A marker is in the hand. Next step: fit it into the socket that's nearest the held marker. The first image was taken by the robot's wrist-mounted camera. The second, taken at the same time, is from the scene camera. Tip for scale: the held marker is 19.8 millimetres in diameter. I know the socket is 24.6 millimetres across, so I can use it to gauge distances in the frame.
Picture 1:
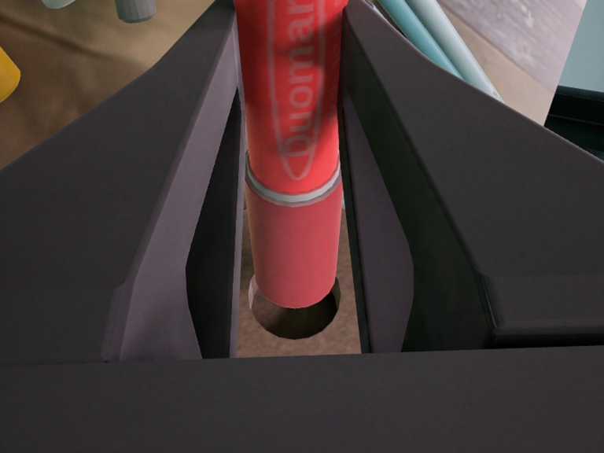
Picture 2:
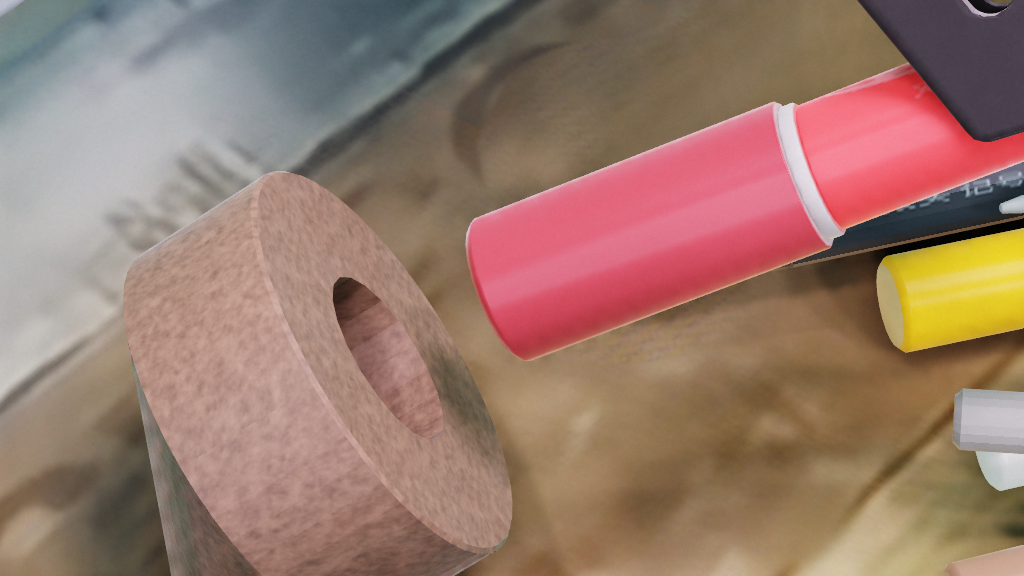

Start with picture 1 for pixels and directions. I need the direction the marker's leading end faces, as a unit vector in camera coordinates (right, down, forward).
[0.00, 0.54, 0.84]
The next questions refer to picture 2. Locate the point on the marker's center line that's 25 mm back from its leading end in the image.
(670, 225)
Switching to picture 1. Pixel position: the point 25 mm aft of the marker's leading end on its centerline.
(294, 217)
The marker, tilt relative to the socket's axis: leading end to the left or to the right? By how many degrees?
Right, 1 degree
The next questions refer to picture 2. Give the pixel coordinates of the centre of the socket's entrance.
(388, 357)
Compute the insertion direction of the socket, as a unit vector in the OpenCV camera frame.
[-0.82, 0.50, 0.27]
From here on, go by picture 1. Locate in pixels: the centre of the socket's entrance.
(294, 294)
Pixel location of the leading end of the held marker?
(295, 273)
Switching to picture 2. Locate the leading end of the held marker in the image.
(495, 292)
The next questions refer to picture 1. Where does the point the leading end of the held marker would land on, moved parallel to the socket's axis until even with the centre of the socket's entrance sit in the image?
(294, 293)
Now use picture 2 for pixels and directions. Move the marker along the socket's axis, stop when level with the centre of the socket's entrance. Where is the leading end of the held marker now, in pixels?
(388, 358)
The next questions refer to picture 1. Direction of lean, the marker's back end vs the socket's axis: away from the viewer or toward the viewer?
Away
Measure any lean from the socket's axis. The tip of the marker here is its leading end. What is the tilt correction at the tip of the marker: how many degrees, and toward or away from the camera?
10° away from the camera
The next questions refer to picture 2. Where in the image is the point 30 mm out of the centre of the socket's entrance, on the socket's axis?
(575, 242)
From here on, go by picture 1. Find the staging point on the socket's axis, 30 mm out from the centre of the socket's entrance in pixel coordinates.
(295, 255)
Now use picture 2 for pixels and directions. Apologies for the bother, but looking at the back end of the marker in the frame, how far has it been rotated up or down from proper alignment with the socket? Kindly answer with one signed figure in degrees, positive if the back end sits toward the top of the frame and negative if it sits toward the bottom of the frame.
-10°
